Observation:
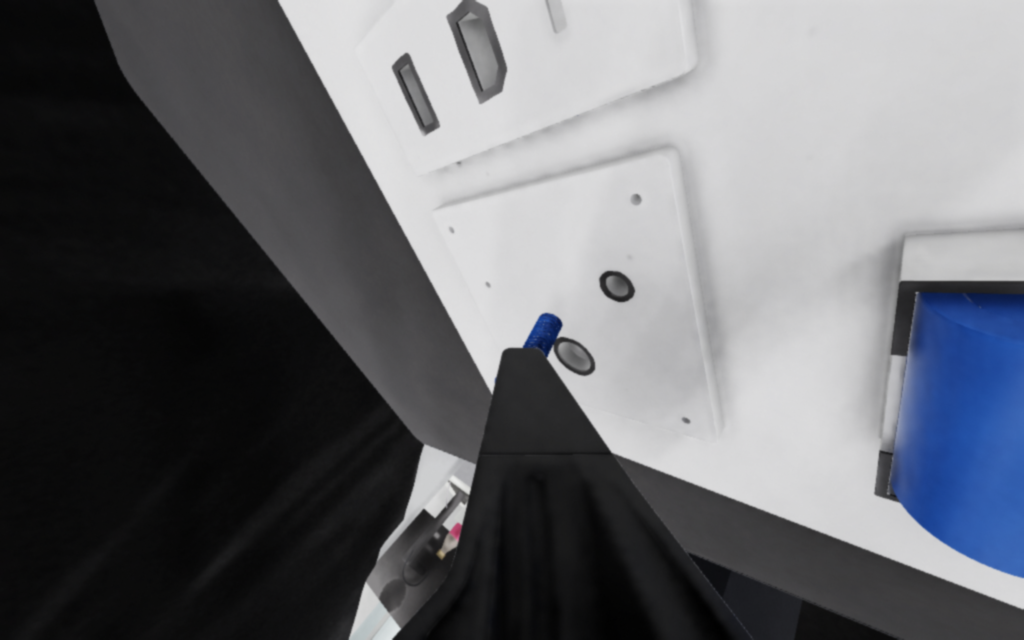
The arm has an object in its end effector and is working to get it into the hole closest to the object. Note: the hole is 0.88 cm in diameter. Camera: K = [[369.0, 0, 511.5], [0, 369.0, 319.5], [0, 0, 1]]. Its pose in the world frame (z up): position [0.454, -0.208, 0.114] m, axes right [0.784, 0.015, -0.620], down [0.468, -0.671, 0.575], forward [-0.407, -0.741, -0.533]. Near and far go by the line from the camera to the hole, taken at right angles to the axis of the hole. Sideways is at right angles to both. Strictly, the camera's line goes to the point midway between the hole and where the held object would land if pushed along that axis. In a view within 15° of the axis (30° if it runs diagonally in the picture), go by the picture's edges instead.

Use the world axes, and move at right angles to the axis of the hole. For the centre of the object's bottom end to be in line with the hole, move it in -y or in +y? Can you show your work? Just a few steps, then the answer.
Move right ≈ 8.2 mm, along [0.93, -0.36, 0.00]
Move away from the camera ≈ -7.9 mm, along [-0.36, -0.93, 0.00]
y: 8.2 × -0.36 + -7.9 × -0.93 = 4.4 mm
So: +y
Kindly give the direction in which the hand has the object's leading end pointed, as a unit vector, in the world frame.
[-0.21, 0.05, -0.98]
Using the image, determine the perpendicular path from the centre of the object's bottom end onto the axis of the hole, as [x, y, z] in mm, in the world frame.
[10.5, 4.4, 0.0]
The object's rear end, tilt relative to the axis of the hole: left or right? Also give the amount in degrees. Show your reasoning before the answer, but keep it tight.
Leading end at x=550, y=321
10 mm back along its center line: x=539, y=343
If it were straight, that would be at x=533, y=339
The difference has a component of 6.9 px right
At about 3.18 px/mm, that's 6.9 / 3.18 = 2.2 mm
Its rear end leans asin(2.2 / 10) = 13° that way, so its leading end points left
So: 13° right
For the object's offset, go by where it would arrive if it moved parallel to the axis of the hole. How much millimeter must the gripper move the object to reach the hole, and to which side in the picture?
8.2 mm to the right
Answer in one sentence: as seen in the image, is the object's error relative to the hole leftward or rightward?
Its error is leftward.
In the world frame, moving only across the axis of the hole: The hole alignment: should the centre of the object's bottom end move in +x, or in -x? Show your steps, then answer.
Move right ≈ 8.2 mm, along [0.93, -0.36, 0.00]
Move away from the camera ≈ -7.9 mm, along [-0.36, -0.93, 0.00]
x: 8.2 × 0.93 + -7.9 × -0.36 = 10.5 mm
So: +x
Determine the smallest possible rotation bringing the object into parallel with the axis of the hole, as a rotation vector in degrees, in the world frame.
[-3, -12, 0]
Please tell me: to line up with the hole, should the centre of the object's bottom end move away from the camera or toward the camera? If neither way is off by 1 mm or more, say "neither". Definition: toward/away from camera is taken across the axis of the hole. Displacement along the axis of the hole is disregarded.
Toward
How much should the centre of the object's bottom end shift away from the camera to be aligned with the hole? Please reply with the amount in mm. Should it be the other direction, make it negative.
-7.9
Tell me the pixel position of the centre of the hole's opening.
x=616, y=286
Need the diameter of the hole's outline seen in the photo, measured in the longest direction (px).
26
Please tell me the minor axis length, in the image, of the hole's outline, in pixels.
19
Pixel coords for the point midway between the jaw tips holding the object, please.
x=522, y=366
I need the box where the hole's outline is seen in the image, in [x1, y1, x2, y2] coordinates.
[604, 275, 628, 297]
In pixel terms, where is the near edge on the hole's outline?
x=623, y=279
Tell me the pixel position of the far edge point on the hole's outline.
x=609, y=293
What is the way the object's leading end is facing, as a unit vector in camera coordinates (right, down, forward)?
[0.44, -0.70, 0.57]
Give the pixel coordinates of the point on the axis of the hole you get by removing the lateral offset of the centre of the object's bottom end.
x=580, y=327
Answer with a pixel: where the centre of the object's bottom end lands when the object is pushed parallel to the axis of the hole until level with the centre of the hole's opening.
x=587, y=283
